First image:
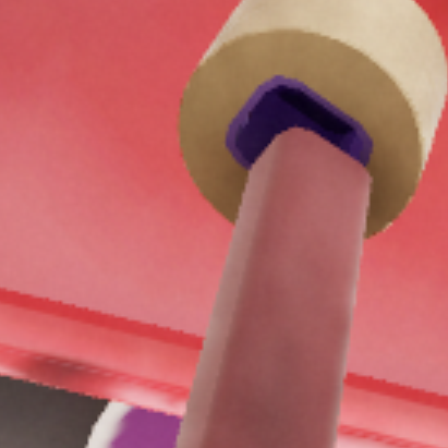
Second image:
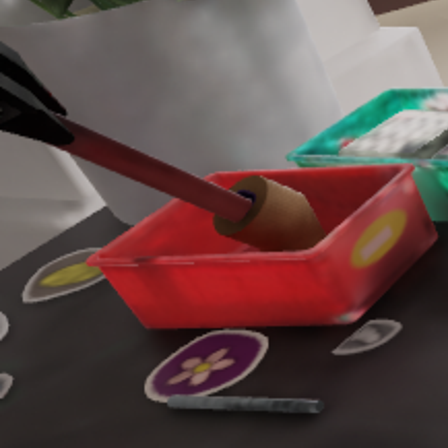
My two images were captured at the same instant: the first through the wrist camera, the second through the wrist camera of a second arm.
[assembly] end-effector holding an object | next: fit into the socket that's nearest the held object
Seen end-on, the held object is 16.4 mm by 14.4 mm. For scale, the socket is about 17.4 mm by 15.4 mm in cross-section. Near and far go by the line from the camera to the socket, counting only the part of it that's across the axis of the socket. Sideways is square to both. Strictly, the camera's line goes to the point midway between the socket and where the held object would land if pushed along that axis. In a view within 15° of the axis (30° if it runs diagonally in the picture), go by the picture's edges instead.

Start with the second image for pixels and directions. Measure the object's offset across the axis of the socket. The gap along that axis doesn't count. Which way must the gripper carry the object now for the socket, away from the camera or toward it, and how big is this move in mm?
Away from the camera, 4.4 mm.
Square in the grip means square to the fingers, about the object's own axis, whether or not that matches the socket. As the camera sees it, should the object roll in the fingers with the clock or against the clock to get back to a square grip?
with the clock
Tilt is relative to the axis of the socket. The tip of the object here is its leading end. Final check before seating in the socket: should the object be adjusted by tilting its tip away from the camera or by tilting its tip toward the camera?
It should be adjusted by tilting its tip 6.3° toward the camera.
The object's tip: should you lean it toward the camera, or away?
toward
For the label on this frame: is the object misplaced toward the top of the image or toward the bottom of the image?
Bottom
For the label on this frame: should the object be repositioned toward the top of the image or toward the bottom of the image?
Top
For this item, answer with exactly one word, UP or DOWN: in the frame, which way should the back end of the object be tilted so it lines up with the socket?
DOWN
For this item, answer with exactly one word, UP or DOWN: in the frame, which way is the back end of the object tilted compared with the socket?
UP
